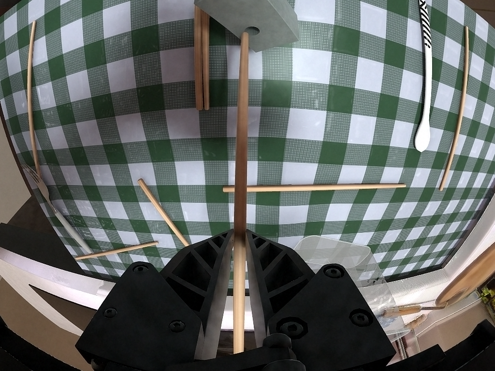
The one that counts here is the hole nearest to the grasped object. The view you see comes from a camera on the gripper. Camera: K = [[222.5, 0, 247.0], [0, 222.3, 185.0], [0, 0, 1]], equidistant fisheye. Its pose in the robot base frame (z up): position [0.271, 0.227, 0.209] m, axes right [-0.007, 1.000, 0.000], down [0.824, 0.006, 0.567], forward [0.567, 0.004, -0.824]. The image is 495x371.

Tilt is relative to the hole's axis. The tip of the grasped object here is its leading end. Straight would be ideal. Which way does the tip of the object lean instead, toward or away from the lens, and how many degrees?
Away from the lens, 2°
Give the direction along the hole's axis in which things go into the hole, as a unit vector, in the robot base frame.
[-0.82, 0.02, -0.57]
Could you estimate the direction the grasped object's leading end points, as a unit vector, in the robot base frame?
[-0.81, 0.01, -0.59]
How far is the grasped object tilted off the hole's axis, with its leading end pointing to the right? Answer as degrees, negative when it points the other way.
0
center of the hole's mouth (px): [252, 31]
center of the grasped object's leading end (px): [245, 33]
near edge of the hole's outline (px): [252, 26]
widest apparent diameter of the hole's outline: 15 px
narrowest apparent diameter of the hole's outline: 9 px
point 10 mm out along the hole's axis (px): [251, 42]
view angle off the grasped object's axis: 49 deg
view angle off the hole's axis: 50 deg
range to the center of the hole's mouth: 15.2 cm
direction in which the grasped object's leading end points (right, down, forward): [0.02, -1.00, 0.03]
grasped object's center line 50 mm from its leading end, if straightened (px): [242, 103]
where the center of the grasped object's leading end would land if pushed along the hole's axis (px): [245, 30]
